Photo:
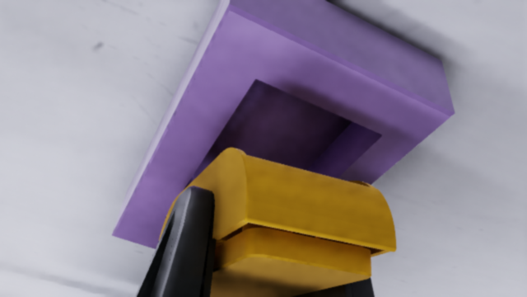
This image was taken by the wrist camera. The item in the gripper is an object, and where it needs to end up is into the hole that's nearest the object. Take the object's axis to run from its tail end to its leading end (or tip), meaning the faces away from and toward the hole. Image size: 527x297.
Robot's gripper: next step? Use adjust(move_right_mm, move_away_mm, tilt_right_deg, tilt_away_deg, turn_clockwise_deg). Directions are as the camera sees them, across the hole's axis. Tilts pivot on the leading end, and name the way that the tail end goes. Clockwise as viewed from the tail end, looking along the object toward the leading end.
adjust(0.1, 7.0, -3, -16, -1)
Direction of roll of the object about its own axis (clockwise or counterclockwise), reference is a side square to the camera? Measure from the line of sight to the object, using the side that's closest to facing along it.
Clockwise
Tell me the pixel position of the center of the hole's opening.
(258, 182)
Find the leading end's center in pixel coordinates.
(257, 189)
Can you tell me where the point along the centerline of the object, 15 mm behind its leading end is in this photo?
(253, 248)
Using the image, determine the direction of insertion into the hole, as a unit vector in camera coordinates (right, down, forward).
[0.09, -0.74, 0.66]
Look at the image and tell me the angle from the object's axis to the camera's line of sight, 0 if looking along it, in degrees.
69
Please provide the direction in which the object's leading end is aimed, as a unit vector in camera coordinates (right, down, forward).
[0.06, -0.90, 0.43]
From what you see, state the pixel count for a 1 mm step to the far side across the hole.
2.2
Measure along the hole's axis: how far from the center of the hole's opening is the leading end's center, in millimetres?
7 mm
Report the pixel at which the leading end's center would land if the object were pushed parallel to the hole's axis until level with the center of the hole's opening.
(260, 166)
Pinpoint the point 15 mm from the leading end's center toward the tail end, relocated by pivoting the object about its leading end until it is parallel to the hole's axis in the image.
(251, 241)
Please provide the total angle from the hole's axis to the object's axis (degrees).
16
